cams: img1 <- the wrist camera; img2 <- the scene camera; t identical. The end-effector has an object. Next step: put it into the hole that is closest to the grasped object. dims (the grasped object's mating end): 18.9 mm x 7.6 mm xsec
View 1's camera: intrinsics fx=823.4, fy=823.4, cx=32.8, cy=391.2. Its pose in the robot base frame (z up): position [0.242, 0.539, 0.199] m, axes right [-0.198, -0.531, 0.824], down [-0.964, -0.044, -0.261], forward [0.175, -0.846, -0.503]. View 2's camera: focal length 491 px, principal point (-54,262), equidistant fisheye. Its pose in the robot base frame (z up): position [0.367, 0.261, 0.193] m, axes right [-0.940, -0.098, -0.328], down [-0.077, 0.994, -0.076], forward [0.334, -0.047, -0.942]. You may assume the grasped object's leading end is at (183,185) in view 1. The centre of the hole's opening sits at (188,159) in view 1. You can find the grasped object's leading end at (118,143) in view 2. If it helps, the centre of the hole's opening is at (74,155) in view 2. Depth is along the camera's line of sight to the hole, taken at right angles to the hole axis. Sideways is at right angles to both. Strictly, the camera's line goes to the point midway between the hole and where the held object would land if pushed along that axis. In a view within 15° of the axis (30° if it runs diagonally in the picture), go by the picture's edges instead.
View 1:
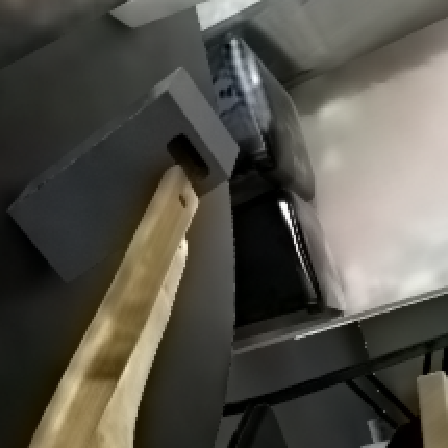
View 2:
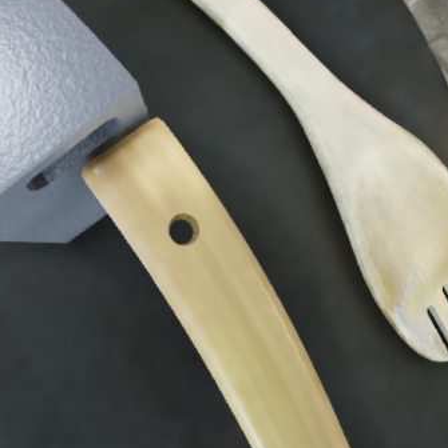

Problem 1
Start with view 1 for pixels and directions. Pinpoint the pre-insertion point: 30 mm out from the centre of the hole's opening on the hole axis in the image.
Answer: (175,187)
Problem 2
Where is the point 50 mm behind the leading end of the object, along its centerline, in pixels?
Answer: (159,237)
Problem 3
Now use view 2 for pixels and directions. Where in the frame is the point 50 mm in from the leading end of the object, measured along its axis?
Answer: (264,370)
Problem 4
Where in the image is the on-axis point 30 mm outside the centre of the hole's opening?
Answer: (173,299)
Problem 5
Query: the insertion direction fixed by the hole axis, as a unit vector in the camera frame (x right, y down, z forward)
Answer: [-0.50, -0.83, 0.24]
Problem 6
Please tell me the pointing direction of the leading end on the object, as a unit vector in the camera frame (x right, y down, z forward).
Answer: [-0.50, -0.83, 0.23]
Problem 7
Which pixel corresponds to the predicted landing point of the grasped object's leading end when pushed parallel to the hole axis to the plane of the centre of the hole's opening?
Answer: (114,138)
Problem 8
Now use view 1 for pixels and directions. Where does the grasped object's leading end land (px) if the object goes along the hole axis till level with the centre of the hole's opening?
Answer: (183,184)
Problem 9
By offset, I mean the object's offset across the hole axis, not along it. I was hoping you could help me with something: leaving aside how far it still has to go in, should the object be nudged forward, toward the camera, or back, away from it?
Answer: forward
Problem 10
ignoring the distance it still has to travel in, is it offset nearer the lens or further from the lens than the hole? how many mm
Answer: further from the lens, 10 mm
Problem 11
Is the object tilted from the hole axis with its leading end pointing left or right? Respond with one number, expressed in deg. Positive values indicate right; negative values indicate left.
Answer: 0
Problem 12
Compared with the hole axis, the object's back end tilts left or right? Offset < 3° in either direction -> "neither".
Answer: neither
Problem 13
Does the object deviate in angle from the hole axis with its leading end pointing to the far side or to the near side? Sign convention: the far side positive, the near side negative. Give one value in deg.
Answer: 0
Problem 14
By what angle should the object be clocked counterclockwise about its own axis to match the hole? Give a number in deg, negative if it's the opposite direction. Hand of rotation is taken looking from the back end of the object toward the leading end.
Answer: 9
